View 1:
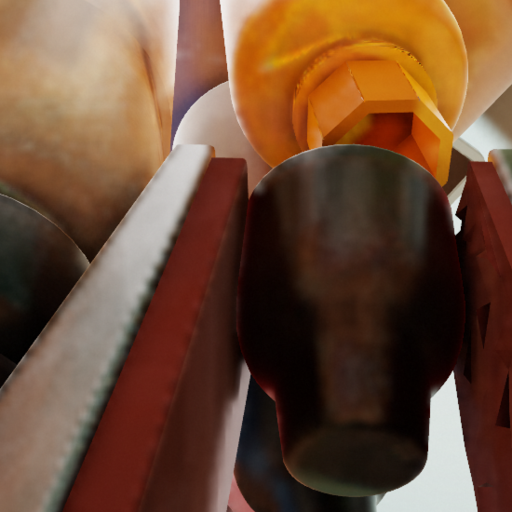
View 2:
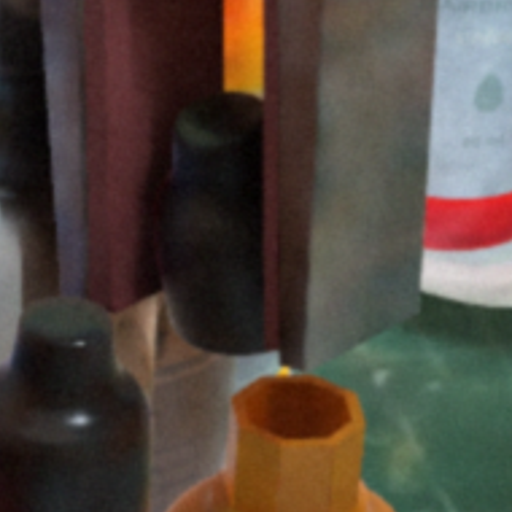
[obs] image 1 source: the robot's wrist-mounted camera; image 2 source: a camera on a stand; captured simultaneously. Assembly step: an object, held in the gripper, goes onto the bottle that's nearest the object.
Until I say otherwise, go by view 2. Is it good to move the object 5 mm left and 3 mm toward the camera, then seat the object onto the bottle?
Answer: No. That move goes the wrong way. Tilt the object's rear end 13 degrees right and 4 degrees away from the camera, pivoting on its leading end. Shift the object 5 mm right and 3 mm toward the camera. Then push it straight on.
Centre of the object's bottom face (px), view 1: [348, 223]
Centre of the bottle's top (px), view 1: [386, 161]
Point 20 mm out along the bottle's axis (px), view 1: [436, 271]
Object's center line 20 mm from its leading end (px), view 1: [350, 405]
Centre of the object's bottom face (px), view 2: [257, 305]
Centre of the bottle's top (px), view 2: [297, 410]
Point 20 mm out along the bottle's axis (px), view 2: [311, 253]
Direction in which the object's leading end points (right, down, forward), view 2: [0.18, 0.80, 0.57]
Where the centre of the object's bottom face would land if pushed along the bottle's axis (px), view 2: [250, 391]
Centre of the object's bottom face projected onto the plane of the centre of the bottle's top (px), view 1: [329, 166]
